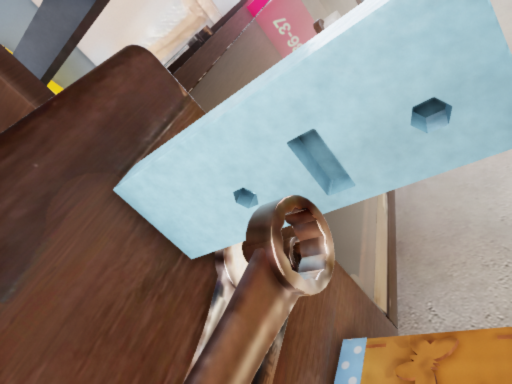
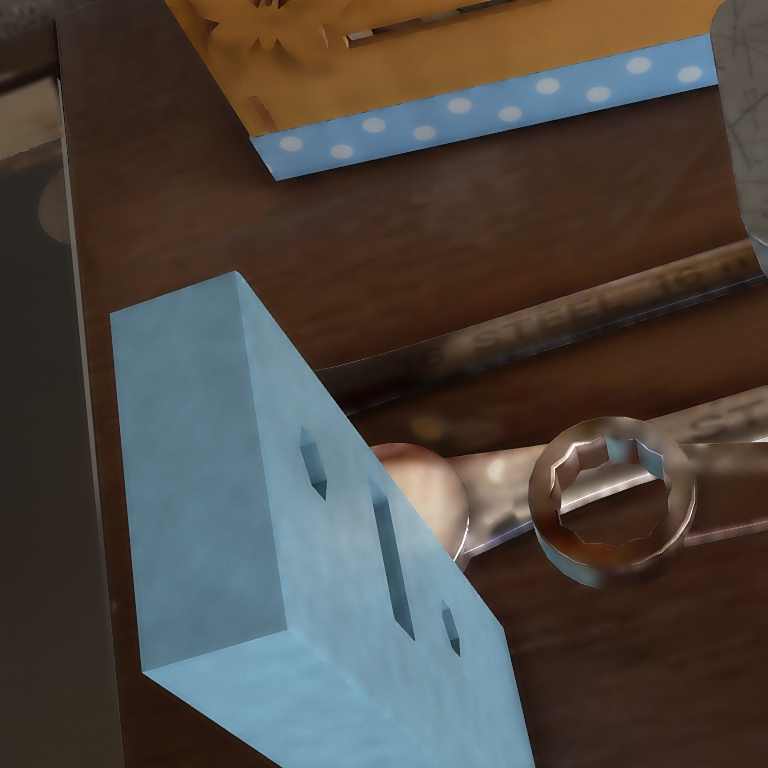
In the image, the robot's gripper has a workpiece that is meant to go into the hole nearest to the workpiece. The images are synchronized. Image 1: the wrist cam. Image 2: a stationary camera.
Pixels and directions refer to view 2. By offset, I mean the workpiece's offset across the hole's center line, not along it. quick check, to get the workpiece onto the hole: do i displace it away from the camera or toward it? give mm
toward the camera, 2 mm

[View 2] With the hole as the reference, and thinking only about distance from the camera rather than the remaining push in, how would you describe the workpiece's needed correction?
Closer to the camera

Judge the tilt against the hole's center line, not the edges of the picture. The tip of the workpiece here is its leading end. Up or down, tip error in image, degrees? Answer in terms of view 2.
Up 10°

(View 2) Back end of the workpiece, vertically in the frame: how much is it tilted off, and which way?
10°, down

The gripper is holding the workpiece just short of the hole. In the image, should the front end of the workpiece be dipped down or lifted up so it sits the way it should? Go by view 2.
down
